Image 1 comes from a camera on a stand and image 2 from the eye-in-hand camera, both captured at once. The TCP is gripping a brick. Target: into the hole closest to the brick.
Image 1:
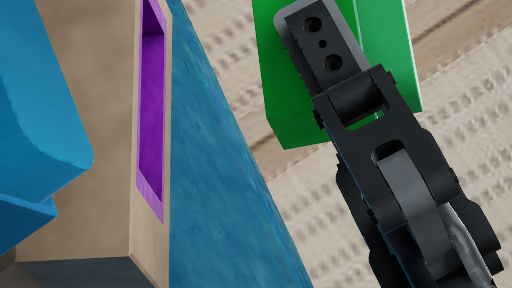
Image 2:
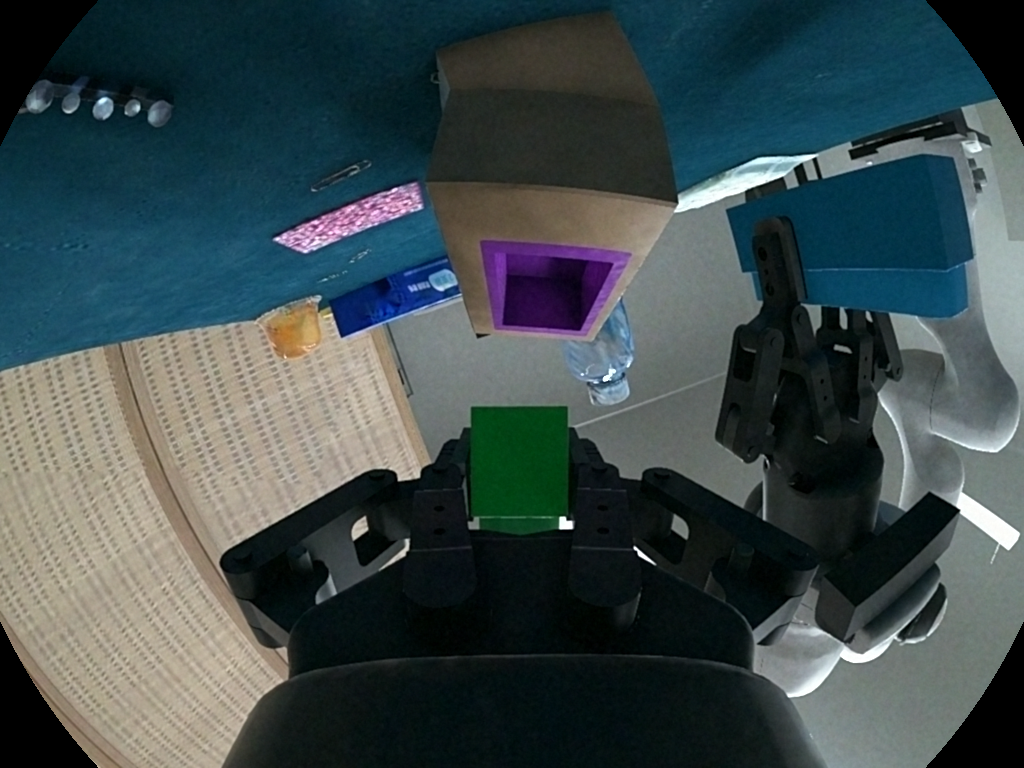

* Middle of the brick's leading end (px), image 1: (265, 56)
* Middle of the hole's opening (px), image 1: (152, 97)
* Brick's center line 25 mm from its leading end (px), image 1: (333, 42)
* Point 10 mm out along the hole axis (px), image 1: (180, 95)
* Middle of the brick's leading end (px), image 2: (518, 407)
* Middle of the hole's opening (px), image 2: (546, 299)
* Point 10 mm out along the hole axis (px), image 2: (545, 324)
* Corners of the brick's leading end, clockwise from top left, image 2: (470, 406), (568, 406), (551, 408), (486, 409)
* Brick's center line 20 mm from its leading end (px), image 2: (519, 458)
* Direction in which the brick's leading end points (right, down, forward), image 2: [0.00, -1.00, 0.08]
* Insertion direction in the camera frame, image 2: [0.07, -0.98, 0.18]
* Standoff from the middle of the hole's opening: 39 mm
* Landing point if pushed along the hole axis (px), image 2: (525, 313)
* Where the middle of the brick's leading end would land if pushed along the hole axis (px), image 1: (157, 64)
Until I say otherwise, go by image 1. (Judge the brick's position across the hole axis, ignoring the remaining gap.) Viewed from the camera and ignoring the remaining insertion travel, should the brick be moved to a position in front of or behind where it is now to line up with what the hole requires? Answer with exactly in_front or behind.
in_front
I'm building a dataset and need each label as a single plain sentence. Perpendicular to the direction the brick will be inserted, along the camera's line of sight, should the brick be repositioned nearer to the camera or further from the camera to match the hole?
It should be repositioned nearer to the camera.
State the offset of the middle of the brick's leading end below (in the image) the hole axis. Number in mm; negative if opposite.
-12
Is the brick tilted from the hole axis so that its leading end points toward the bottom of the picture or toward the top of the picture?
Down
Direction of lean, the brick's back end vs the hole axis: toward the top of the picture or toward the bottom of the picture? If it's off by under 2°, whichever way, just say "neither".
Up
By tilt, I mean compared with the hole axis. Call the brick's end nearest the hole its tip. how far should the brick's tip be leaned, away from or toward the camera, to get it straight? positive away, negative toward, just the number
-2°
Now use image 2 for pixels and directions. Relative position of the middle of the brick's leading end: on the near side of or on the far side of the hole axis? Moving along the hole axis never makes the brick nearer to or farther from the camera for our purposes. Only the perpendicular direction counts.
Far side
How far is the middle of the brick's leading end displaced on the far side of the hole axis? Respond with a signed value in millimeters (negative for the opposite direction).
16
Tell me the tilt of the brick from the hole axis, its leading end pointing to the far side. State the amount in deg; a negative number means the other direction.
-6
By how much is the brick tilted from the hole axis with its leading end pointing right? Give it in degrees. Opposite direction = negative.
-4
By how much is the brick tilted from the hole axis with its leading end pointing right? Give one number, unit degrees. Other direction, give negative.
-4
